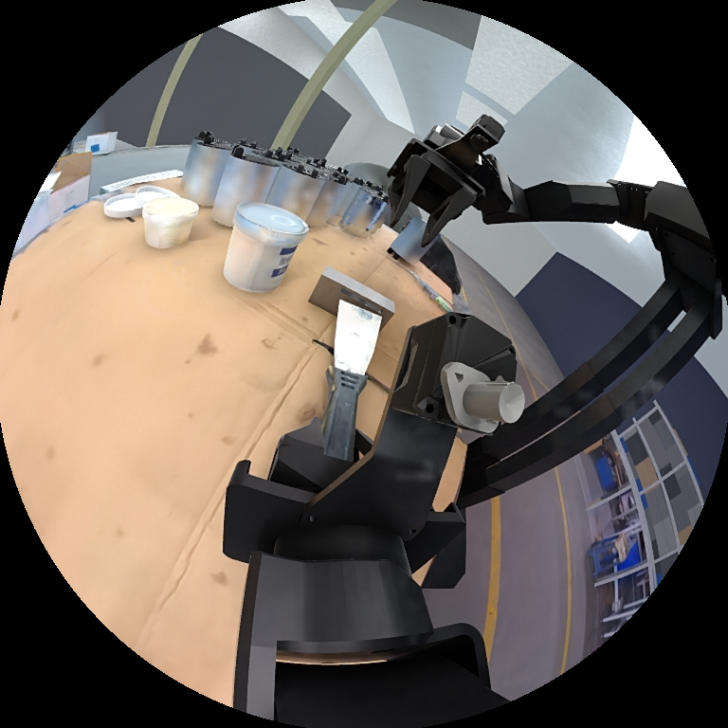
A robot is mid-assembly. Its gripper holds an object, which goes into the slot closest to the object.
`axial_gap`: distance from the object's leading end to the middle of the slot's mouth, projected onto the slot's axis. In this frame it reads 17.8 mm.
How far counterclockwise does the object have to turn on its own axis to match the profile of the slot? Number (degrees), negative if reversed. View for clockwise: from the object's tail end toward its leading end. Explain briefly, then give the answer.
Across its leading end, its midline runs from (339,299) to (381,317)
Matched to the slot, that would run from (340,297) to (380,318)
So it's rolled about 6° counterclockwise
Answer: -6
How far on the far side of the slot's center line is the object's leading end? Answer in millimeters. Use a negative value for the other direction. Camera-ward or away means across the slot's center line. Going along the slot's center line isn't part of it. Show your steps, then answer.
Leading end at (361,308), slot at (362,301)
Gap along the axis ≈ 17.8 mm
Pushed straight in, it lands at (362,300)
Its miss has a component of 0.4 px toward the camera
Scale that way ≈ 0.75 px/mm
Offset = 0.4 / 0.75 = 0.5 mm
Answer: -0.5
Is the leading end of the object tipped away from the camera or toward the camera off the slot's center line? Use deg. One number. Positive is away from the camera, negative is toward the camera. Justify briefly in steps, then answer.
If it were straight, the object would be seen about 31° from end-on
It's seen about 36° from end-on
Its tail end leans 36 - 31 = 5° away from the camera, so its leading end points toward the camera
Answer: -5
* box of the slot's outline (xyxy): [339, 288, 383, 313]
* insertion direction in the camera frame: [0.08, -0.68, 0.73]
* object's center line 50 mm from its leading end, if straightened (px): (356,335)
